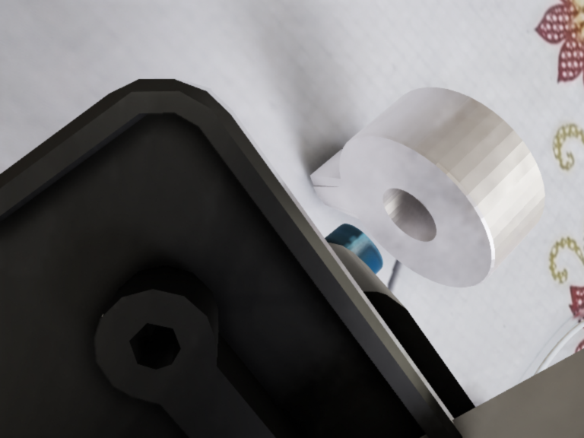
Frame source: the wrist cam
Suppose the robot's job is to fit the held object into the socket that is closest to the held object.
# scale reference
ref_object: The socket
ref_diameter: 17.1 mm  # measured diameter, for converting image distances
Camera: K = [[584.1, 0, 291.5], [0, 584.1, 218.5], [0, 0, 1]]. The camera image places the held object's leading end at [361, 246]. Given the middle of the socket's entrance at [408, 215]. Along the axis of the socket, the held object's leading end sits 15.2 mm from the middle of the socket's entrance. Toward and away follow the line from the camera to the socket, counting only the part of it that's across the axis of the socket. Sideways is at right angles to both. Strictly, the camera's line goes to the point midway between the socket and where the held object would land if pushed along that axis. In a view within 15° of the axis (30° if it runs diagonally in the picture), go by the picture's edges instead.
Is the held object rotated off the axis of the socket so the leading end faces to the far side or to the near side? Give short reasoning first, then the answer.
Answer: Leading end at [361, 246]
10 mm back along its center line: [333, 272]
If it were straight, that would be at [333, 272]
The difference has a component of 0.5 px to the far side
At about 1.46 px/mm, that's 0.5 / 1.46 = 0.3 mm
Its rear end leans asin(0.3 / 10) = 2° that way, so its leading end points to the near side
=> Near side

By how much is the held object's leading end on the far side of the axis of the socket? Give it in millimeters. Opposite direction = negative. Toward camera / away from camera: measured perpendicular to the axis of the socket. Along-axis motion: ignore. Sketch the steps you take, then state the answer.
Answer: Leading end at [361, 246], socket at [408, 215]
Gap along the axis ≈ 15.2 mm
Pushed straight in, it lands at [400, 209]
Its miss has a component of 1.8 px to the far side
Scale that way ≈ 1.95 px/mm
Offset = 1.8 / 1.95 = 0.9 mm
=> 0.9

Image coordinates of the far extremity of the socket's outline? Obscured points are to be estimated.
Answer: [397, 226]

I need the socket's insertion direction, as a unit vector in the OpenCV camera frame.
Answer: [0.71, -0.61, 0.36]

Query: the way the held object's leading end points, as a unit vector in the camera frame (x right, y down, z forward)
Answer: [0.72, -0.61, 0.33]
